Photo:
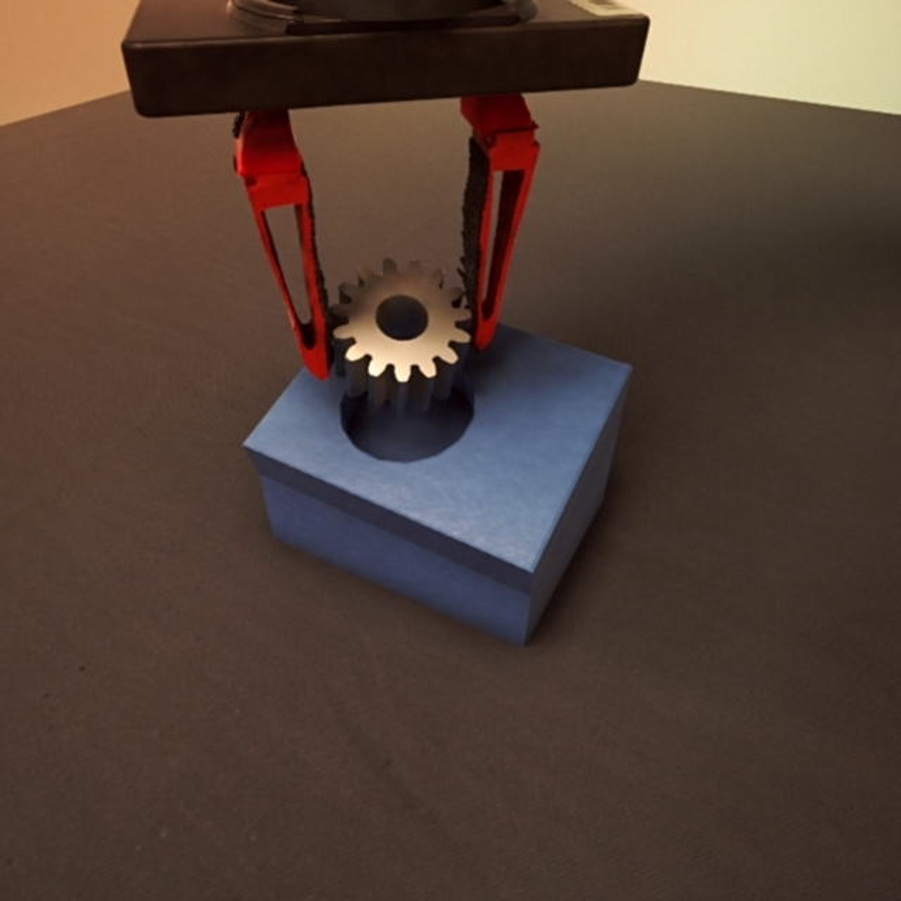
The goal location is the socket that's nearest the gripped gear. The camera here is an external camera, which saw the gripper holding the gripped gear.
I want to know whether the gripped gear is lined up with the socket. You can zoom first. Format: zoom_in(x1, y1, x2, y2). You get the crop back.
zoom_in(300, 250, 550, 500)
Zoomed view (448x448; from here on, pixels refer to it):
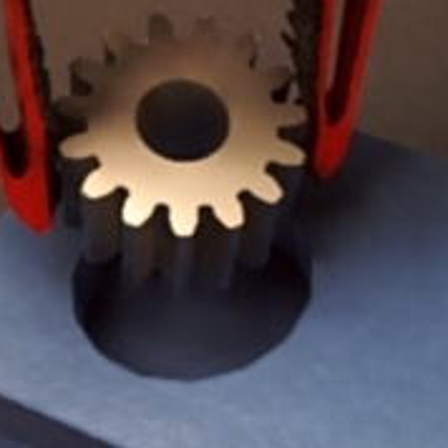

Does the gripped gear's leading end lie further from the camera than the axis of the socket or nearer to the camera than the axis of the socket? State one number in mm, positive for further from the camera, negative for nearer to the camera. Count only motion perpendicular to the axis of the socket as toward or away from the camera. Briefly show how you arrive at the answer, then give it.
Leading end at (175, 193), socket at (191, 277)
Gap along the axis ≈ 7.2 mm
Pushed straight in, it lands at (180, 218)
Its miss has a component of 60.4 px further from the camera
Scale that way ≈ 4.23 px/mm
Offset = 60.4 / 4.23 = 14.3 mm
Answer: 14.3

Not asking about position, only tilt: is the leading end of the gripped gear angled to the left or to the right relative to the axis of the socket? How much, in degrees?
8 degrees left

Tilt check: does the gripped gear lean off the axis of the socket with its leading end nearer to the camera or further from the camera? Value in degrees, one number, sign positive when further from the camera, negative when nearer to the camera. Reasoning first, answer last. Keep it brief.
Leading end at (175, 193)
20 mm back along its center line: (181, 137)
If it were straight, that would be at (159, 115)
The difference has a component of 21.5 px nearer to the camera
At about 4.31 px/mm, that's 21.5 / 4.31 = 5.0 mm
Its back end leans asin(5.0 / 20) = 14° that way, so its leading end points further from the camera
Answer: 14

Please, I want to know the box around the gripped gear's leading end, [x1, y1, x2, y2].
[59, 94, 288, 299]

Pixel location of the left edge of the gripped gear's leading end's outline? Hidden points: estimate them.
(59, 208)

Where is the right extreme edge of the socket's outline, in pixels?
(310, 253)

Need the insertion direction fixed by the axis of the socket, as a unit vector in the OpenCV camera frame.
[0.07, 0.54, 0.84]

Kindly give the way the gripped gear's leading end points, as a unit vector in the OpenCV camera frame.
[-0.12, 0.35, 0.93]
